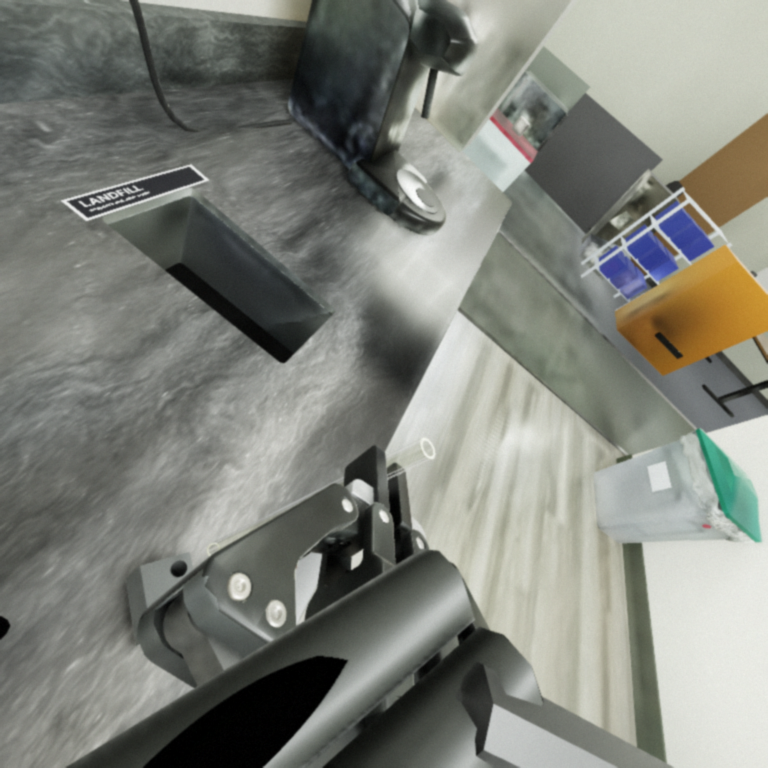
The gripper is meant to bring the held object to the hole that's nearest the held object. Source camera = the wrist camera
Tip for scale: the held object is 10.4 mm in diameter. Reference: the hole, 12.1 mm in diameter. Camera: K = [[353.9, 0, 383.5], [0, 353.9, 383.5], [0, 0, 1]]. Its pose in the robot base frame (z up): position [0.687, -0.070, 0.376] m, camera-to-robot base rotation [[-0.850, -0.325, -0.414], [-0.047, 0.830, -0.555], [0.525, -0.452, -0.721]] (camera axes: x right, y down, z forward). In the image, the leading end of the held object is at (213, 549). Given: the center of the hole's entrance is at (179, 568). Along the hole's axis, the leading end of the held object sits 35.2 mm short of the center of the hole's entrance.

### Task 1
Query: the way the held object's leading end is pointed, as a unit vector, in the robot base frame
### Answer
[0.24, 0.13, -0.96]
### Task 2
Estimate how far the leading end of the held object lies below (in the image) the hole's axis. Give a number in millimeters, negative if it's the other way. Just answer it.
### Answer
-4
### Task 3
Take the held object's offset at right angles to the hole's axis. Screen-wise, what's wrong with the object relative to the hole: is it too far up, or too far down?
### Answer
It's too far up on the screen.
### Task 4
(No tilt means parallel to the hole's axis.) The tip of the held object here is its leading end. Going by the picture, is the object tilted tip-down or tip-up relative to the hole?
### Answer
tip-up
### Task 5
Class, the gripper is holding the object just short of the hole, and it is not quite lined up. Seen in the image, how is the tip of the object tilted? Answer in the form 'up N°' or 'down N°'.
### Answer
up 9.3°
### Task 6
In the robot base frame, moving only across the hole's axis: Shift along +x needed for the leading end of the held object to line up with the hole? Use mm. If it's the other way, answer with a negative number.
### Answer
10
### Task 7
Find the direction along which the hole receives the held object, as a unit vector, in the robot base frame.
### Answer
[0.20, 0.30, -0.93]
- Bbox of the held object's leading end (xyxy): [206, 542, 220, 557]
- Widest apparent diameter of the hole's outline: 18 px
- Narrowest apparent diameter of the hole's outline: 16 px
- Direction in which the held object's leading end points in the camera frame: [-0.71, 0.46, 0.53]
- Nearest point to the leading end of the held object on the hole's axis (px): (199, 550)
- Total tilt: 10.0°
